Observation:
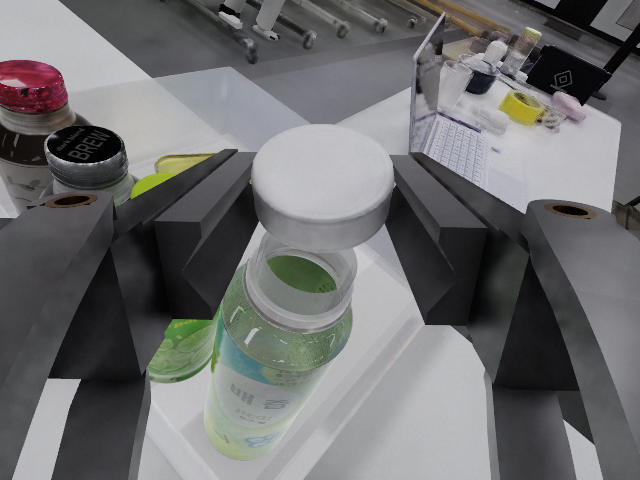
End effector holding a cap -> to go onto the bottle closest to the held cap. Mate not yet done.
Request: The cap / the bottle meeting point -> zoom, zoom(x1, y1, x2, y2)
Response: zoom(150, 70, 420, 340)
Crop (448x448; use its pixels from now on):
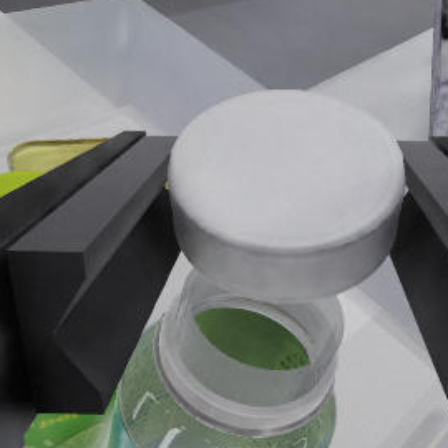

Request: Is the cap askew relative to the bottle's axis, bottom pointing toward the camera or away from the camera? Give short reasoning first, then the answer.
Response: Bottom at (285, 212)
10 mm back along its center line: (286, 171)
If it were straight, that would be at (301, 169)
The difference has a component of 5.6 px toward the camera
At about 3.42 px/mm, that's 5.6 / 3.42 = 1.6 mm
Its rear end leans asin(1.6 / 10) = 9° that way, so its bottom points away from the camera
Final answer: away

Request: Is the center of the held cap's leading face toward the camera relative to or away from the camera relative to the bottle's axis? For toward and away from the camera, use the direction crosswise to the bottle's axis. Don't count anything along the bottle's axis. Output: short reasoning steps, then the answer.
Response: Bottom at (285, 212), bottle at (265, 305)
Gap along the axis ≈ 23.2 mm
Pushed straight on, it lands at (255, 294)
Its miss has a component of 7.4 px away from the camera
Scale that way ≈ 3.53 px/mm
Offset = 7.4 / 3.53 = 2.1 mm
Final answer: away

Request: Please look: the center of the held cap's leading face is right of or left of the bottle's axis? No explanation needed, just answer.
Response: left

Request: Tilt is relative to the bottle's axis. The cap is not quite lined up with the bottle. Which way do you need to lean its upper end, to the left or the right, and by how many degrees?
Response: To the right, 12°

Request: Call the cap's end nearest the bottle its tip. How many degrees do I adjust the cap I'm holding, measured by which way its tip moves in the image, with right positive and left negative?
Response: -12°

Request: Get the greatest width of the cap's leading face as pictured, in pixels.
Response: 223

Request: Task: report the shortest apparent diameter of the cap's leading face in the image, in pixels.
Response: 164

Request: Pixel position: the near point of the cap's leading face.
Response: (256, 301)

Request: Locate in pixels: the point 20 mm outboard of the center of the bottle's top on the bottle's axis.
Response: (292, 237)
